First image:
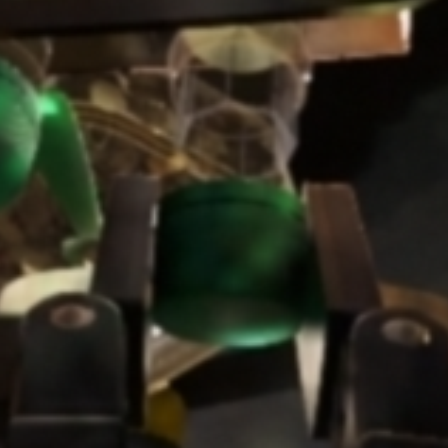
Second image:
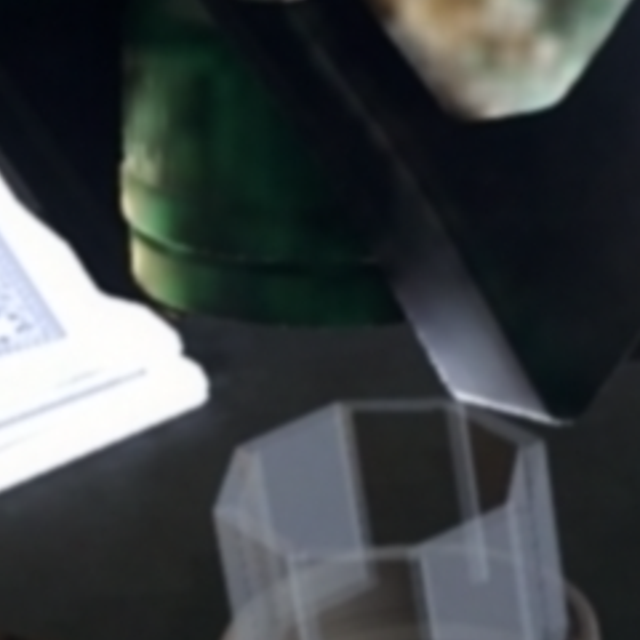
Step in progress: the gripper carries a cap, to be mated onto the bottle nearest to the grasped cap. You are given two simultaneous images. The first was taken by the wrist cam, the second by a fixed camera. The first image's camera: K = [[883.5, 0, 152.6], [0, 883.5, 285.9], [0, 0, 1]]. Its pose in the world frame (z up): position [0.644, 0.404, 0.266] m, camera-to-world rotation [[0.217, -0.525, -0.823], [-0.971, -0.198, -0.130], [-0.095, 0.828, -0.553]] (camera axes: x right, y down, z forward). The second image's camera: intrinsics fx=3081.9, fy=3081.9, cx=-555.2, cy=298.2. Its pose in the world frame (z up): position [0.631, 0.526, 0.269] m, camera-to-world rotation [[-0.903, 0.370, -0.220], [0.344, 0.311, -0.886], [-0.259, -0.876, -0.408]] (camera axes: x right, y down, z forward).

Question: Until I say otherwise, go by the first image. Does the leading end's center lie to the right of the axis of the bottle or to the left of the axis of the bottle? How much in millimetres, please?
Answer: 0.3 mm right

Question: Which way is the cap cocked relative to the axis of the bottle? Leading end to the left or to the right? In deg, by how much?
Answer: 1.5 degrees left

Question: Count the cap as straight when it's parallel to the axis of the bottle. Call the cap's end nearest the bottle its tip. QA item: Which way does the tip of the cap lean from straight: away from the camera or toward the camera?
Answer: The tip leans 11.5° toward the camera.

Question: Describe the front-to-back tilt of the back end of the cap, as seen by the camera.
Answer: Leaning away from the camera
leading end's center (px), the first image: (230, 217)
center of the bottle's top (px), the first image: (233, 145)
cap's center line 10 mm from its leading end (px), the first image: (229, 275)
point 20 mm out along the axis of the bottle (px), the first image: (227, 241)
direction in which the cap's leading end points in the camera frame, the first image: [0.06, -0.92, 0.38]
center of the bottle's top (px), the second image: (379, 476)
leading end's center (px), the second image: (341, 264)
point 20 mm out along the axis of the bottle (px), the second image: (335, 197)
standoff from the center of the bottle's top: 15.3 mm
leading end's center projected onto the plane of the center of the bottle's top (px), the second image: (375, 475)
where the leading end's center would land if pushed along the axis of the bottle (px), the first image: (235, 145)

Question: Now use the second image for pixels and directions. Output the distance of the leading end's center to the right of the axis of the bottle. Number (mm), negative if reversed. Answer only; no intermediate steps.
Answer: -0.2

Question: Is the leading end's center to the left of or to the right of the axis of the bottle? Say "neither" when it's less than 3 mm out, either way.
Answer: neither

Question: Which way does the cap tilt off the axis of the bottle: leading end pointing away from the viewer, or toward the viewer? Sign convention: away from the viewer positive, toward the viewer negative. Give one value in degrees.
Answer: -9.4

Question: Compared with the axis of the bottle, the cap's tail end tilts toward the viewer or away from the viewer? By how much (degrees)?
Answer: 9.4 degrees away
